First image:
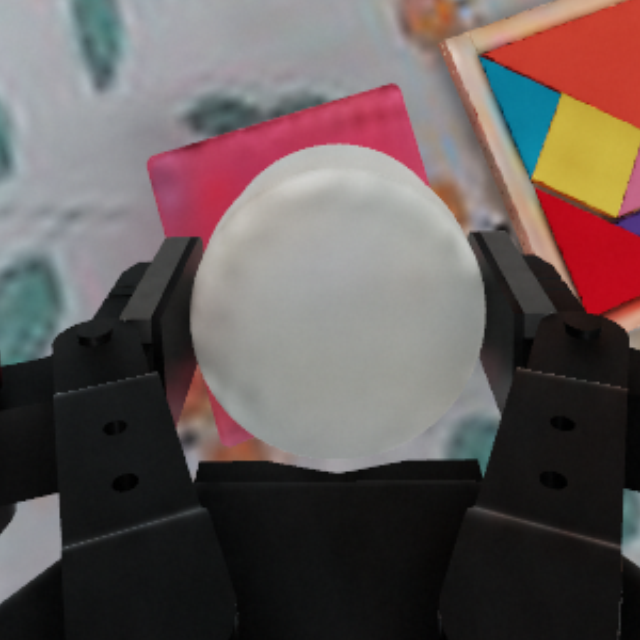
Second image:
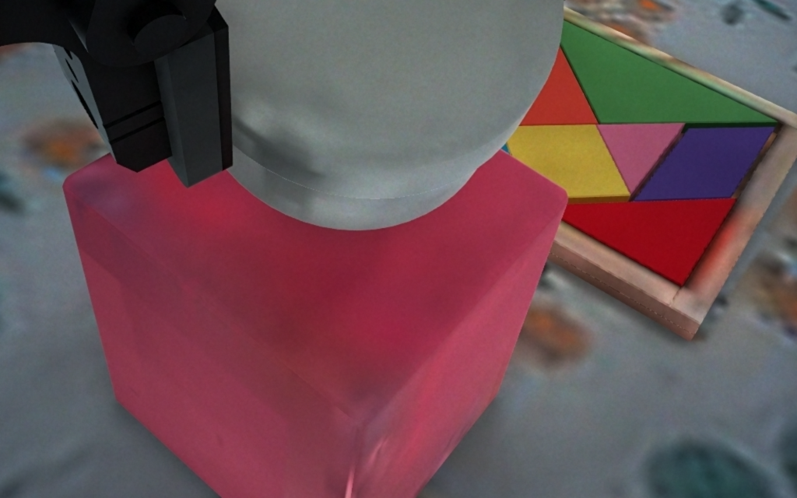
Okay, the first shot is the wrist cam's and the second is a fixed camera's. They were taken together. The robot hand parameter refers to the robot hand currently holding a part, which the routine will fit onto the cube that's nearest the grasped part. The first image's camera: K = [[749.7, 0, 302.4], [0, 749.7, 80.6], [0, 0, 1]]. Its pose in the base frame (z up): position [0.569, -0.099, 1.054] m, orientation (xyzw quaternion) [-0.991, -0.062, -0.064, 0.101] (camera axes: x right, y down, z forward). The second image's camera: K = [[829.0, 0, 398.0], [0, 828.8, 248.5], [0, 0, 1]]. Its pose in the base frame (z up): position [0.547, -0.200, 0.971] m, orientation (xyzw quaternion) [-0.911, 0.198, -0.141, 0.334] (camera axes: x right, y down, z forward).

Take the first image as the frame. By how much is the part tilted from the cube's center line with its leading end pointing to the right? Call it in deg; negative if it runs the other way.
10

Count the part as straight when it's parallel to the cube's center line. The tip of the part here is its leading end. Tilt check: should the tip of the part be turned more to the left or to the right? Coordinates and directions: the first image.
left

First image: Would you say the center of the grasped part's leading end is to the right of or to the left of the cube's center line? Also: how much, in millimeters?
0.4 mm right

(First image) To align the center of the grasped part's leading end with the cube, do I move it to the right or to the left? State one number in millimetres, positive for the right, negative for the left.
-0.4

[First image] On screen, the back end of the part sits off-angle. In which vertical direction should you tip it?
Up

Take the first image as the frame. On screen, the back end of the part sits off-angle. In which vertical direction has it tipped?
Down
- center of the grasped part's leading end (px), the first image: [334, 258]
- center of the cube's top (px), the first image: [316, 254]
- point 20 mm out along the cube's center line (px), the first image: [330, 256]
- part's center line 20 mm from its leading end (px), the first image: [334, 298]
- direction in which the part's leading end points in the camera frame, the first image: [0.04, -0.16, 0.99]
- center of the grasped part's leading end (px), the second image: [346, 83]
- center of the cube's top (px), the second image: [333, 187]
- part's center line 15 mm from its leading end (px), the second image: [356, 32]
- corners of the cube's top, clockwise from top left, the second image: [50, 176], [317, 31], [592, 196], [358, 426]
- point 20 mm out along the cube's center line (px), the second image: [341, 101]
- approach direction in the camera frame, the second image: [-0.12, 0.66, 0.74]
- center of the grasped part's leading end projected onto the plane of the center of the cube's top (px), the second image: [336, 187]
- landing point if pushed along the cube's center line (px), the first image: [317, 254]

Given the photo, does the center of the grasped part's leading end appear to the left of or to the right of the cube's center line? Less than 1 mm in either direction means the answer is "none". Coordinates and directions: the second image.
none
